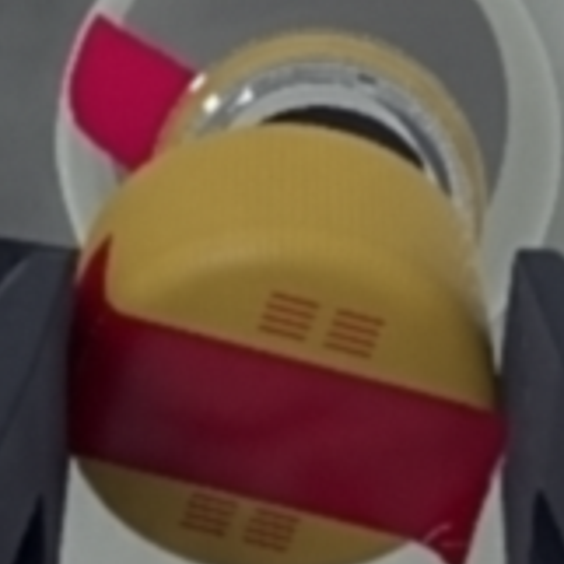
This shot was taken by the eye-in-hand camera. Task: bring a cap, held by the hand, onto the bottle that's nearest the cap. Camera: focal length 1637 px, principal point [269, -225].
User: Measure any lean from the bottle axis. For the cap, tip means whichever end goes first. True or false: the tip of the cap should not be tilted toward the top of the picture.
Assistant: True

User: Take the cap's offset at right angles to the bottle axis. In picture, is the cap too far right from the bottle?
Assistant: No

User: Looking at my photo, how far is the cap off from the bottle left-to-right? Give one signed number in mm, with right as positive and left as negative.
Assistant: -3.3 mm

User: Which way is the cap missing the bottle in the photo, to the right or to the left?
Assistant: It's missing it to the left.
